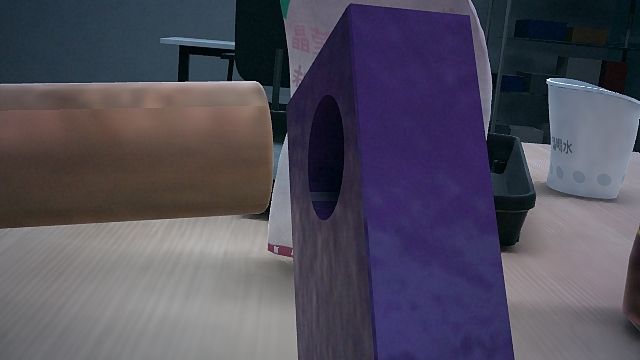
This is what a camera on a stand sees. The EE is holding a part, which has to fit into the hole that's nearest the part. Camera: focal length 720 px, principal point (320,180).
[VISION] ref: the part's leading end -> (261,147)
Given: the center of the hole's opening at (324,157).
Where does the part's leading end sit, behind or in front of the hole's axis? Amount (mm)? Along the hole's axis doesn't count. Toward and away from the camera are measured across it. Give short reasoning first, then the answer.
Leading end at (261,147), hole at (324,157)
Gap along the axis ≈ 17.8 mm
Pushed straight in, it lands at (340,150)
Its miss has a component of 15.6 px toward the viewer
Scale that way ≈ 1.29 px/mm
Offset = 15.6 / 1.29 = 12.1 mm
Answer: In front, 12.1 mm
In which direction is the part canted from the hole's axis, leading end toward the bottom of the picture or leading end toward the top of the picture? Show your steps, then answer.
Leading end at (261,147)
50 mm back along its center line: (12,156)
If it were straight, that would be at (10,137)
The difference has a component of 18.8 px toward the bottom of the picture
At about 5.09 px/mm, that's 18.8 / 5.09 = 3.7 mm
Its tail end leans asin(3.7 / 50) = 4° that way, so its leading end points toward the top of the picture
Answer: Up
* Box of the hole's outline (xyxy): [307, 94, 344, 219]
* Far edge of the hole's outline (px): (307,156)
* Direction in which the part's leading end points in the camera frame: [0.97, -0.05, 0.25]
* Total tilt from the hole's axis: 4 degrees
